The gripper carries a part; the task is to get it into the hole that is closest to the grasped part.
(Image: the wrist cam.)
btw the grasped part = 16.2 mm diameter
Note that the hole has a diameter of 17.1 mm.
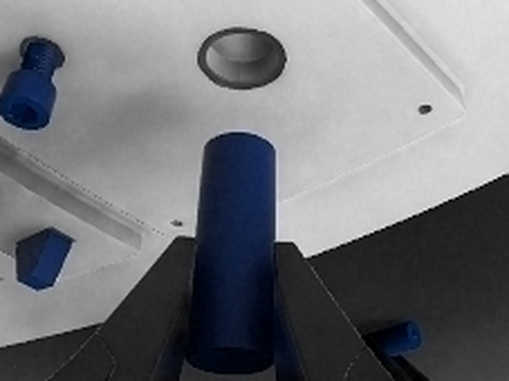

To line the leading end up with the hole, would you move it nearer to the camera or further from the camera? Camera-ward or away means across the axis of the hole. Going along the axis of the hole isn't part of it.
nearer
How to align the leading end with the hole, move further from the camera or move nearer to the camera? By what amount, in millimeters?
nearer, 7.4 mm
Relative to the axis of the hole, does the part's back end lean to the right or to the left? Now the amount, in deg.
left, 0.5°
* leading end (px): (239, 152)
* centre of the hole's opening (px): (241, 59)
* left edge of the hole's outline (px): (205, 58)
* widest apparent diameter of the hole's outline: 72 px
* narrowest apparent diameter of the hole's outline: 50 px
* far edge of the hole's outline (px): (241, 84)
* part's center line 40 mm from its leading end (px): (231, 319)
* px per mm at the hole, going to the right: 4.2
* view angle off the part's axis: 54.2°
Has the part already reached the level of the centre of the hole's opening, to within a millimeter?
no
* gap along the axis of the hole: 21.7 mm
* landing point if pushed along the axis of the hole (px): (242, 80)
